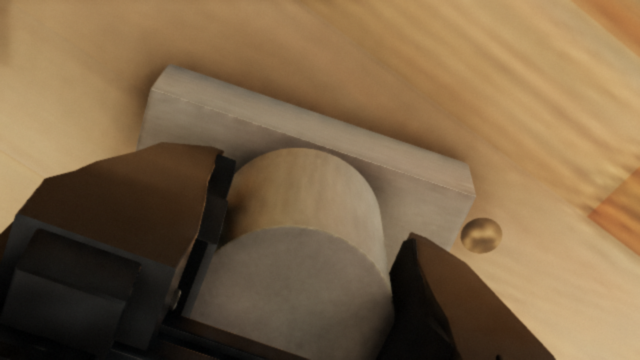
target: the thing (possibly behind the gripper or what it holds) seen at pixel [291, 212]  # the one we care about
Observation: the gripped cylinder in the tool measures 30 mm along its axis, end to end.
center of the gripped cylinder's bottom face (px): [298, 224]
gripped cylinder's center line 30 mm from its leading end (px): [290, 318]
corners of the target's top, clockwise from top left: [149, 87], [478, 196], [417, 322], [114, 227]
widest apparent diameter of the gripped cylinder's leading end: 165 px
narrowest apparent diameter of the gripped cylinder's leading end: 147 px
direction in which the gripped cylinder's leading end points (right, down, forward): [0.01, -0.39, 0.92]
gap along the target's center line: 4.0 mm
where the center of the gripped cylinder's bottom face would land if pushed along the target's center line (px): [300, 213]

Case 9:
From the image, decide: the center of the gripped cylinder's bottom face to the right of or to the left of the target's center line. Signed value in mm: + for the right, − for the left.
1.6

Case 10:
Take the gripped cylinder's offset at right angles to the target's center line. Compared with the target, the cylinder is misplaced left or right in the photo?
Right

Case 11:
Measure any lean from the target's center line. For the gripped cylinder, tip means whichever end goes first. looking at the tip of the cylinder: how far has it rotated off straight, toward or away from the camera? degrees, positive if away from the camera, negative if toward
+3.4°

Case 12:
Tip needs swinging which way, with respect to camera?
Toward the camera.

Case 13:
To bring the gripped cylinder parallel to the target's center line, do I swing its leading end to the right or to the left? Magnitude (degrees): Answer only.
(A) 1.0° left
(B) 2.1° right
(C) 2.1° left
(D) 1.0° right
B
